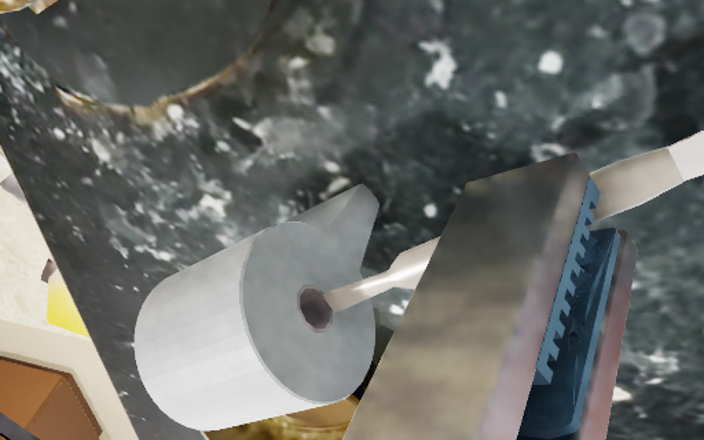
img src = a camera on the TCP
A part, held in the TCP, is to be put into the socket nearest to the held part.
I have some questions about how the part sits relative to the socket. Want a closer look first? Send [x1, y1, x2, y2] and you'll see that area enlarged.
[250, 190, 440, 380]
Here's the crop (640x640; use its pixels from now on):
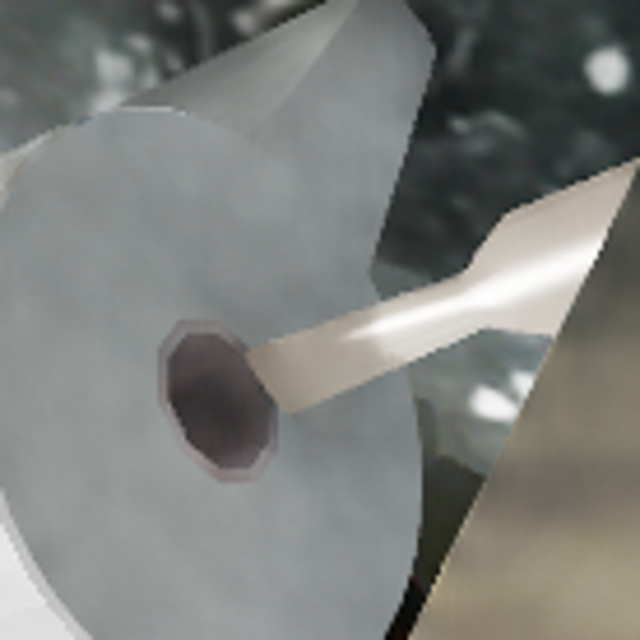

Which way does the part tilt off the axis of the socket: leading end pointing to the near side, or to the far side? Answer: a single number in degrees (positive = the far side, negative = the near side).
-6

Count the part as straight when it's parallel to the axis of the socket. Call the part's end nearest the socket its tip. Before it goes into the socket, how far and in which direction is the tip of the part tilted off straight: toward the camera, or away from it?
6° toward the camera

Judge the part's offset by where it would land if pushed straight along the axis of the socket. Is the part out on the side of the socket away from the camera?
Yes

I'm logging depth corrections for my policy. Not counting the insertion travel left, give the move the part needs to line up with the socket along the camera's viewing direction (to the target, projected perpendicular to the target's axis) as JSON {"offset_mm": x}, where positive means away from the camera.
{"offset_mm": -1.5}

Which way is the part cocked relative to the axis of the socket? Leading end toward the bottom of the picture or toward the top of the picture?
Down

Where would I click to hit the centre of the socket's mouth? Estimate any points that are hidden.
[219, 400]

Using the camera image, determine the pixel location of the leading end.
[267, 383]

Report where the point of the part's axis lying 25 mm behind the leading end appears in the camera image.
[560, 265]

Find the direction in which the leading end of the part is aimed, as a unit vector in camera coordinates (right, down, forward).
[-0.78, 0.37, 0.51]

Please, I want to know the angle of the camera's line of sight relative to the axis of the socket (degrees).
48°

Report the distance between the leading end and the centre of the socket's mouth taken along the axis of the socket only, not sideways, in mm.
3.5 mm

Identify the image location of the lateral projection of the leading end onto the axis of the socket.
[254, 387]

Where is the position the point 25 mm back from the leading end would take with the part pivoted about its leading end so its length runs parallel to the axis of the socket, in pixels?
[546, 283]

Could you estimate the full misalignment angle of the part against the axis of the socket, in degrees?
6°
